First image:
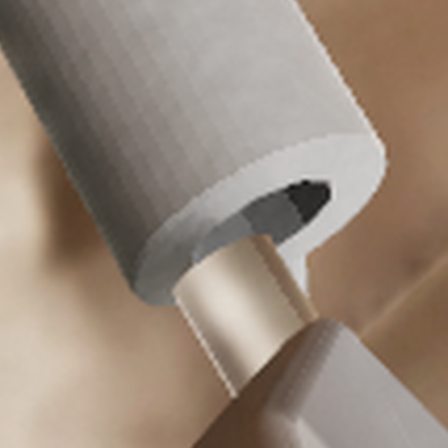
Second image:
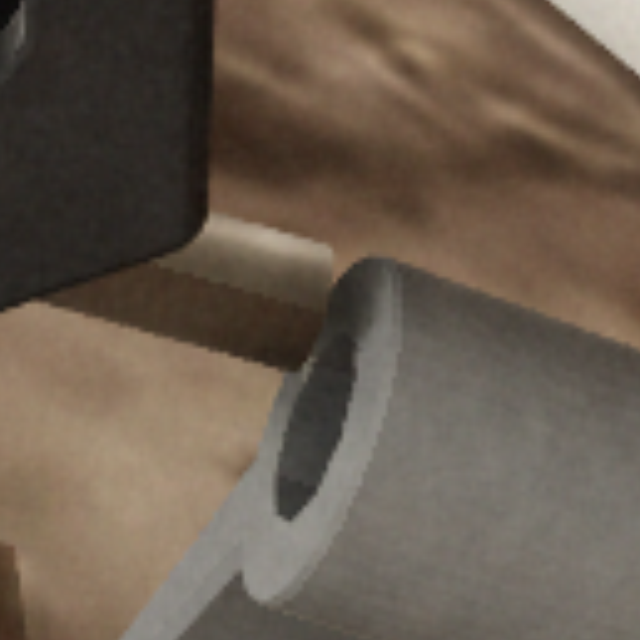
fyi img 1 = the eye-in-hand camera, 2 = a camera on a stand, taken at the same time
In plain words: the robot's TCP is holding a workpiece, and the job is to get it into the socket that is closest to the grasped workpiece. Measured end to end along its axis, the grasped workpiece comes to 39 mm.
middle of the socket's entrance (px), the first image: (262, 226)
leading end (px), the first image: (221, 266)
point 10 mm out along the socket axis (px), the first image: (328, 341)
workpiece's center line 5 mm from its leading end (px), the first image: (257, 325)
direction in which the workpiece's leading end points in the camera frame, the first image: [-0.51, -0.79, 0.34]
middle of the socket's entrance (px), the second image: (314, 426)
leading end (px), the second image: (310, 309)
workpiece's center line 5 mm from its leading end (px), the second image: (226, 285)
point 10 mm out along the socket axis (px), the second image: (152, 369)
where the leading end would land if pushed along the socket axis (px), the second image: (355, 325)
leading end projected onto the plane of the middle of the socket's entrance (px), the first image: (202, 233)
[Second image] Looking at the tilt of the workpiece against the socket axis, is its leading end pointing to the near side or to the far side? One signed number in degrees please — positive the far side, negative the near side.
-1
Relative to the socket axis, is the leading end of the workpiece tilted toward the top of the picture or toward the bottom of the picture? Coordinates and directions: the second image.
up
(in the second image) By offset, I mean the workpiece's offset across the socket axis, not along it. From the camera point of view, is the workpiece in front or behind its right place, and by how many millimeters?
In front, 0.9 mm
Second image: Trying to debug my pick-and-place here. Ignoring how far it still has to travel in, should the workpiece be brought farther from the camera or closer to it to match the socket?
Farther
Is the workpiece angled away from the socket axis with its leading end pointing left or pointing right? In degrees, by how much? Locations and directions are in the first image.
left, 2°
